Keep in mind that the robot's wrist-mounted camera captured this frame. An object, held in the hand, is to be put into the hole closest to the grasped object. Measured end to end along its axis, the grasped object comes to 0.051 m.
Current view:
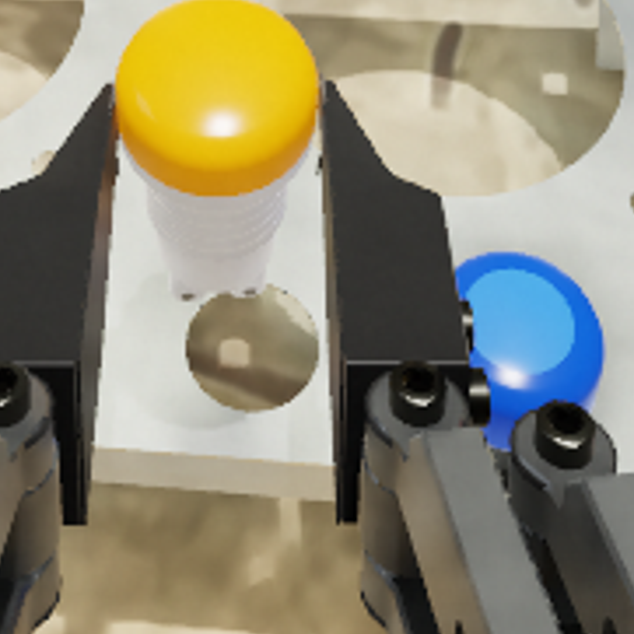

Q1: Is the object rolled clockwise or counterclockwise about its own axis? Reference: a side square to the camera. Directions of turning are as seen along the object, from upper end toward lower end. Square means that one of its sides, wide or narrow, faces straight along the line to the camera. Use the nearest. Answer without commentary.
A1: counterclockwise
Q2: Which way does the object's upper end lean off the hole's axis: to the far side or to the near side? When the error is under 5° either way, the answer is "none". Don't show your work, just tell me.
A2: none
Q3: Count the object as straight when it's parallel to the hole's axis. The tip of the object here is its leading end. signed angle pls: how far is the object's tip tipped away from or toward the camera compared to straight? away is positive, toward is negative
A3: +2.8°
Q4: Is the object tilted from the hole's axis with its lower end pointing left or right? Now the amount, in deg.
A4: 0.5° left
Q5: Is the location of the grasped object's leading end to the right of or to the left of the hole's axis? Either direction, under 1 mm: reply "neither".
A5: left
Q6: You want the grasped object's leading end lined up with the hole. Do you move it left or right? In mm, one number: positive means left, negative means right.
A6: -5.8
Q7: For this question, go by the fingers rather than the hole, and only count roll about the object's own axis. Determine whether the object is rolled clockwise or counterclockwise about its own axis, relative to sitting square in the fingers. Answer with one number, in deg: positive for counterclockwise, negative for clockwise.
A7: 5.0
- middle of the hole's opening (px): [252, 344]
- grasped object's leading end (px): [215, 267]
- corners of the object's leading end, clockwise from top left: [168, 236], [256, 229], [264, 300], [172, 307]
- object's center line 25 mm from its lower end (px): [216, 173]
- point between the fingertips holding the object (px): [216, 86]
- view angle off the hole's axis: 30.0°
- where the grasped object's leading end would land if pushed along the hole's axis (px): [216, 345]
